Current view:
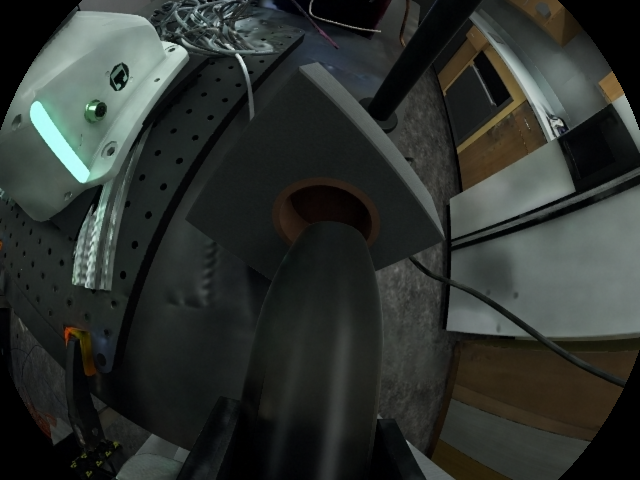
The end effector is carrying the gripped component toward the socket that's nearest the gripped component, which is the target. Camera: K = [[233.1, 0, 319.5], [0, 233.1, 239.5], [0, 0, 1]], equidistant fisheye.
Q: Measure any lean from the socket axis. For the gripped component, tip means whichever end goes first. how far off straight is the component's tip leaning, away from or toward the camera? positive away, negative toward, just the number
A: -9°

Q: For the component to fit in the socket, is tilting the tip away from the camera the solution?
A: Yes

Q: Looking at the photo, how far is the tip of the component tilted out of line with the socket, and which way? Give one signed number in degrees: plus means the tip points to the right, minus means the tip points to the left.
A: -2°

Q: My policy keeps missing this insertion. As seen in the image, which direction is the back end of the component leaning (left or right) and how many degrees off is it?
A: Right, 2 degrees

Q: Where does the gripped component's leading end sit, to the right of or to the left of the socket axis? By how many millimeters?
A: 4.0 mm right
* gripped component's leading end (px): (332, 239)
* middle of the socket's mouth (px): (324, 225)
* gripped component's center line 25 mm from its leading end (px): (323, 302)
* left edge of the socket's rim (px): (279, 216)
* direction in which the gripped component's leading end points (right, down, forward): [0.14, -0.81, 0.56]
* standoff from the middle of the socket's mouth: 7.6 mm
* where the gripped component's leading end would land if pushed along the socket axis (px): (334, 226)
